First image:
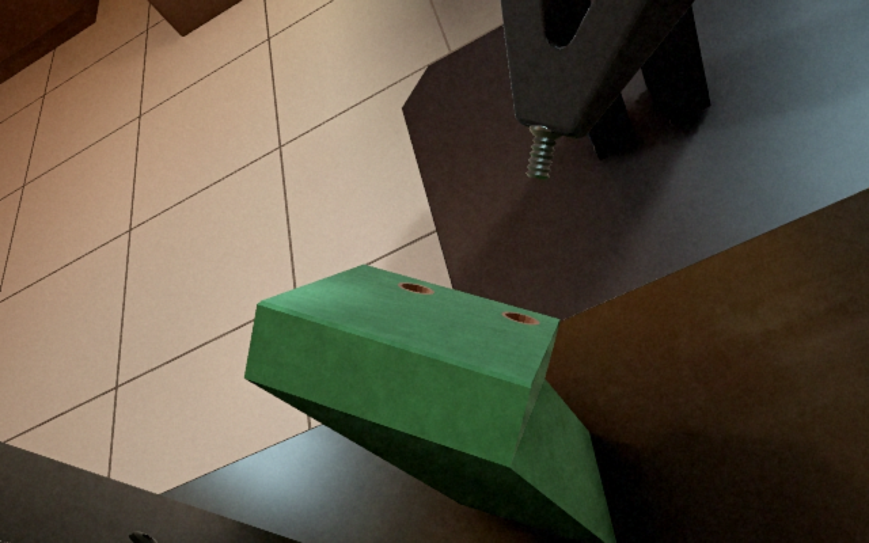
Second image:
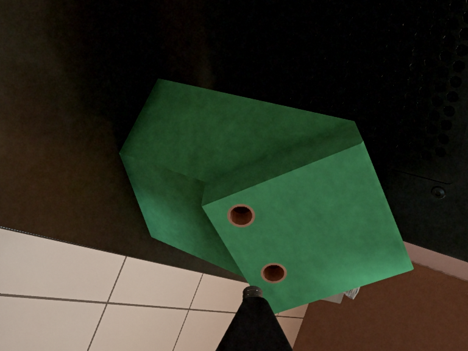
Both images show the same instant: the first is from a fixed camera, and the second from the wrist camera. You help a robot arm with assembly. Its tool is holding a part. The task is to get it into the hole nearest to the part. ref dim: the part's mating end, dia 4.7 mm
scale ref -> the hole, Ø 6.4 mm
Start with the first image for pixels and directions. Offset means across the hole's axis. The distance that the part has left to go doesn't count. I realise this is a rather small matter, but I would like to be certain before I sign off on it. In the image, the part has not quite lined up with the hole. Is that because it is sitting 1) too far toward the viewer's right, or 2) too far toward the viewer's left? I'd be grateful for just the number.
2
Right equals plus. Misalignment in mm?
-3.7 mm
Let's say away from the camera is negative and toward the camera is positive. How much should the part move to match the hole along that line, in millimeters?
-2.0 mm
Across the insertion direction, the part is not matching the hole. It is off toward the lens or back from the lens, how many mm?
Toward the lens, 2.0 mm.
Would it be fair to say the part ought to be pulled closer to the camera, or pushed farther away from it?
pushed
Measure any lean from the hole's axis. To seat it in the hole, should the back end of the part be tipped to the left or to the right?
right
